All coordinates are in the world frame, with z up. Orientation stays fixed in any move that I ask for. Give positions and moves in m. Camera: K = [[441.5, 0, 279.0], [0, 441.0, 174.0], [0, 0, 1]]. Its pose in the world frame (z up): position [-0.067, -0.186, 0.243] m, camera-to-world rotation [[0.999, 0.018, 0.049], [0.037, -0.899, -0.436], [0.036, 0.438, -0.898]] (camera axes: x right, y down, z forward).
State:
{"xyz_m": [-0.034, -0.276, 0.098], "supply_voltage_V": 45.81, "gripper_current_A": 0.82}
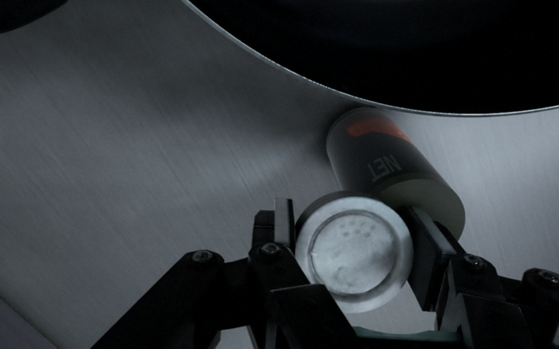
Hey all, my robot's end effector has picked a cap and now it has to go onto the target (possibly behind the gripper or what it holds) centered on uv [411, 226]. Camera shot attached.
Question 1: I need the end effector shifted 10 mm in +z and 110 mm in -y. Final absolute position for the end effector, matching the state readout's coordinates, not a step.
[-0.034, -0.386, 0.108]
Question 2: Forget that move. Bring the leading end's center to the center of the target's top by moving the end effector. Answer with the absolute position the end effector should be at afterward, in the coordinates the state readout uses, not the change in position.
[-0.008, -0.273, 0.090]
